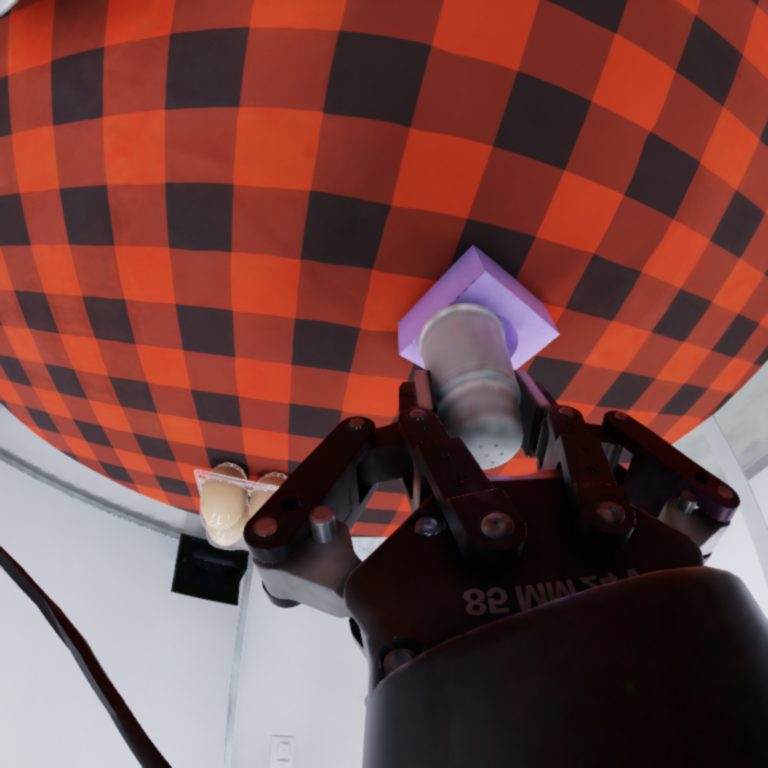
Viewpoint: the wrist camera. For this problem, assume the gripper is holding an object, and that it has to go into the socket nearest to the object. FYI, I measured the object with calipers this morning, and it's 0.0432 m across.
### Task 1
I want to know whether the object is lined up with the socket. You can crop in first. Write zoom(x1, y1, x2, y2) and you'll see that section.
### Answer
zoom(310, 220, 600, 510)
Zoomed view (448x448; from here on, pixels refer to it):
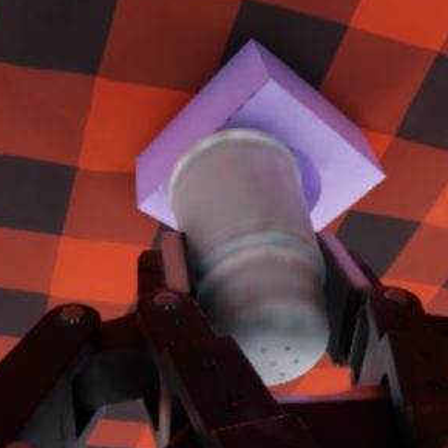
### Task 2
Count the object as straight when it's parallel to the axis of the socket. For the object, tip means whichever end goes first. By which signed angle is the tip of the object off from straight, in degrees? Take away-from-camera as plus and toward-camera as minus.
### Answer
+5°
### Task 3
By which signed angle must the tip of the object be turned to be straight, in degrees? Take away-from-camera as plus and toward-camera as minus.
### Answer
-5°
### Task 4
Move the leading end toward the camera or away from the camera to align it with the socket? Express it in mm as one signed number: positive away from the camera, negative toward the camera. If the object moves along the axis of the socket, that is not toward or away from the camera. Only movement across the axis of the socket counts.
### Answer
16.4
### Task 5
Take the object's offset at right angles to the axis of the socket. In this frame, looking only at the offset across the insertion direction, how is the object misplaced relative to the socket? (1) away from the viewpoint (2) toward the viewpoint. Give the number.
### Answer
2
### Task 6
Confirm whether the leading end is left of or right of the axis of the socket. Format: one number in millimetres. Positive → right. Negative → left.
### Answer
-8.5
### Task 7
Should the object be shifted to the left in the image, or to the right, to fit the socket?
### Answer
It should be shifted to the right.
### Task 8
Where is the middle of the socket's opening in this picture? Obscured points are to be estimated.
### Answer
[262, 194]
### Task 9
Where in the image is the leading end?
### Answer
[234, 186]
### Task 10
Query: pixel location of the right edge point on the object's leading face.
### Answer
[298, 169]
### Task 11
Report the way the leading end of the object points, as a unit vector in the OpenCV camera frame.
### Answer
[0.03, -0.64, 0.76]
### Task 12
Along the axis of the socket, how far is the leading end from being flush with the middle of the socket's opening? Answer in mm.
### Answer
11.5 mm
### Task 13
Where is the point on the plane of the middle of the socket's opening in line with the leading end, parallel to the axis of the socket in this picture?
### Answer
[229, 164]
